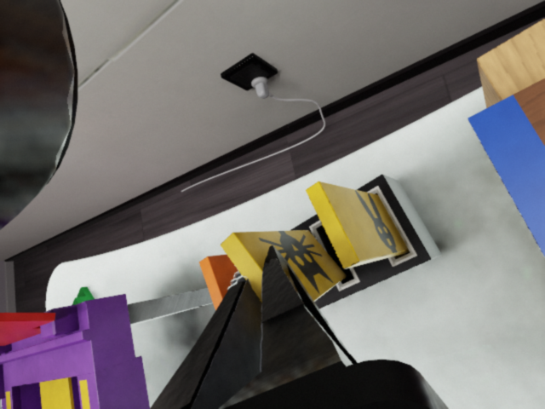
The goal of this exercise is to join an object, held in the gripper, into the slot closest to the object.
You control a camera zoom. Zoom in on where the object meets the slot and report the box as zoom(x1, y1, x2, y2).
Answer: zoom(120, 100, 370, 350)
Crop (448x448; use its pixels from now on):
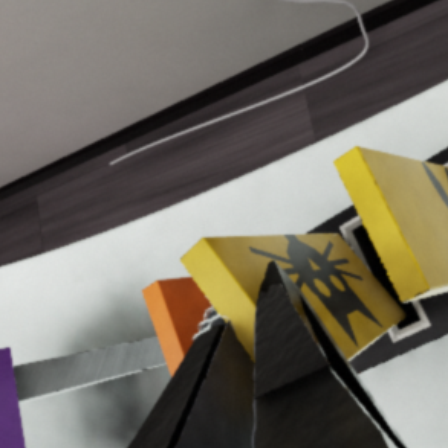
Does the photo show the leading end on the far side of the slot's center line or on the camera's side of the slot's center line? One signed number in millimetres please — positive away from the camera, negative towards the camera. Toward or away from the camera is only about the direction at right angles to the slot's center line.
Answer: 4.7
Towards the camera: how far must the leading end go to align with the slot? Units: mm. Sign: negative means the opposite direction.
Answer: 4.7
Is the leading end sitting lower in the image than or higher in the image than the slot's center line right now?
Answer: Lower
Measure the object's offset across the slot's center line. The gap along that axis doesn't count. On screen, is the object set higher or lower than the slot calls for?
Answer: lower
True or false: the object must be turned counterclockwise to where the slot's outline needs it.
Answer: False
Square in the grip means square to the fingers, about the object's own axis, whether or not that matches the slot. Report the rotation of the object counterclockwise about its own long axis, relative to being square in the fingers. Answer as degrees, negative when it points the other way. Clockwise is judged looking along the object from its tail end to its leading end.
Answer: 13
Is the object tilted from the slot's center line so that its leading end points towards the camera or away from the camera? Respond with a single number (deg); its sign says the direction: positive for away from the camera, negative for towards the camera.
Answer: 13
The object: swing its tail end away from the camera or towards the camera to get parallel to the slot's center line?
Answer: Away
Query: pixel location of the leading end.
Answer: (363, 279)
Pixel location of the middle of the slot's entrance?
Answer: (382, 273)
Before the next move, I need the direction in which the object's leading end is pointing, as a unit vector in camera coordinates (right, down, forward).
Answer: [0.37, 0.06, 0.93]
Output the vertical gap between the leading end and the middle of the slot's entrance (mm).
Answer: 4.7 mm
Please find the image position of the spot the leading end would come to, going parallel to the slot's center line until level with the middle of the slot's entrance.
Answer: (370, 278)
